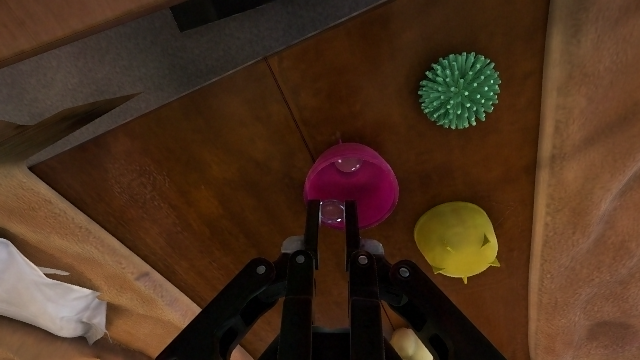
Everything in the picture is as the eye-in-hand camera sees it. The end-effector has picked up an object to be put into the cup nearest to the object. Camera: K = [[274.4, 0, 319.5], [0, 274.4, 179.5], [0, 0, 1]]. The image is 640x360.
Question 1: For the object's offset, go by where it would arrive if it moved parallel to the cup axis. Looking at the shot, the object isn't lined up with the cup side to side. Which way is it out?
Left
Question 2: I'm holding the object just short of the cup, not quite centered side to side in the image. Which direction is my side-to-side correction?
Rightward.
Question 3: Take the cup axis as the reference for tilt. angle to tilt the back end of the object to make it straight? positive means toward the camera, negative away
+5°
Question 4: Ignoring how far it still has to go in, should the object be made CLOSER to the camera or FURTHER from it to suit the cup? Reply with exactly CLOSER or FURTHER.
CLOSER
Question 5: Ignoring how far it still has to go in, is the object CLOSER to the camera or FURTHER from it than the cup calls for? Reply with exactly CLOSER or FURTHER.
FURTHER
